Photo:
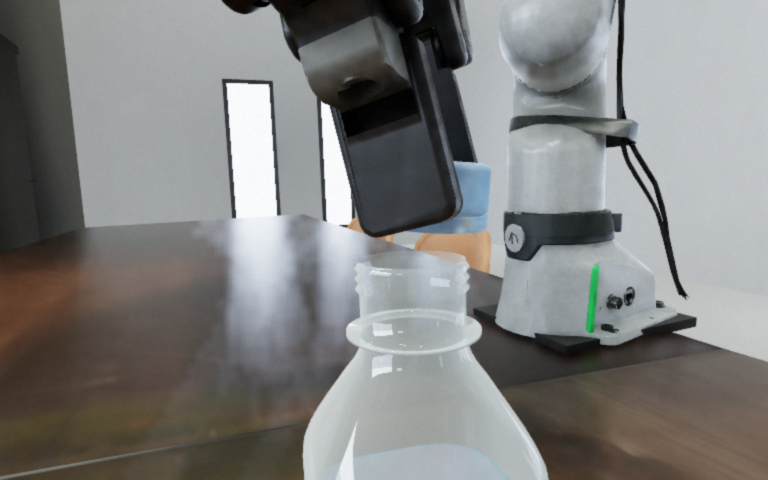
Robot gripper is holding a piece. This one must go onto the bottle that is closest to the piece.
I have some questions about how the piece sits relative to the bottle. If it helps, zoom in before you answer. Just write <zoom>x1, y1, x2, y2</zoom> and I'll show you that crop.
<zoom>300, 150, 530, 380</zoom>
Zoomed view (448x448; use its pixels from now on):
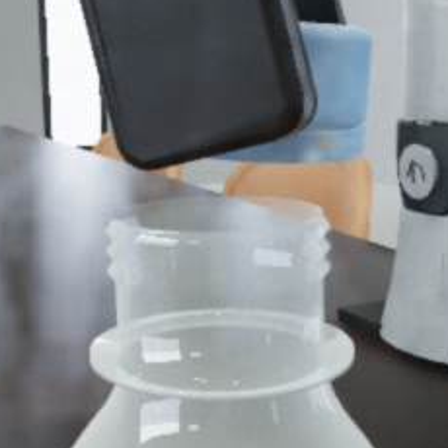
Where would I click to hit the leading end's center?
(239, 145)
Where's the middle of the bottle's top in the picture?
(217, 216)
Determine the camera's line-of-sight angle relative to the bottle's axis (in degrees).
80 degrees
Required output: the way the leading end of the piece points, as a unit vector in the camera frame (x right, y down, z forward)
[-0.06, 0.99, 0.16]
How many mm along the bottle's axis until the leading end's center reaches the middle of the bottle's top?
7.9 mm
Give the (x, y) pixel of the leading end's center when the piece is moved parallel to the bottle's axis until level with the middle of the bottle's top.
(241, 206)
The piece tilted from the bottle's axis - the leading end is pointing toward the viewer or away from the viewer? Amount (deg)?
Away, 2 degrees
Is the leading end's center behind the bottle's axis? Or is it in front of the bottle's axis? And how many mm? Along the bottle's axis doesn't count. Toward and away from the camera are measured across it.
Behind, 7.4 mm
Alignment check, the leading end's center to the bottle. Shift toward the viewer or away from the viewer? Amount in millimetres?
Toward, 7.4 mm
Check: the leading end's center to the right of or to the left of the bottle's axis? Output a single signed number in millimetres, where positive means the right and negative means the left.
3.0
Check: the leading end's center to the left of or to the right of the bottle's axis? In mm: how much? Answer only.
Right, 3.0 mm
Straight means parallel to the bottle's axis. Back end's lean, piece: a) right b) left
a
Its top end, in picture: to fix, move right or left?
left
